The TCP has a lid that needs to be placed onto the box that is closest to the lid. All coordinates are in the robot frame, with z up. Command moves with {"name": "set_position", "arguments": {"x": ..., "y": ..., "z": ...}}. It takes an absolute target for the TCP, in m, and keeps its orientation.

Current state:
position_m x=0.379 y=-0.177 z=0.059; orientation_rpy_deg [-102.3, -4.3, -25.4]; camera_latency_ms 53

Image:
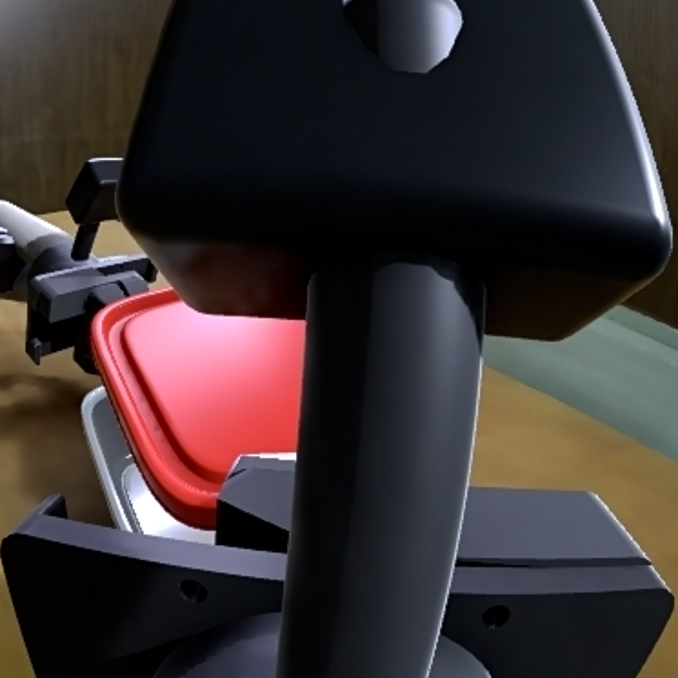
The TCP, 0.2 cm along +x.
{"name": "set_position", "arguments": {"x": 0.381, "y": -0.177, "z": 0.059}}
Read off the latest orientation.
[-102.3, -4.3, -25.4]
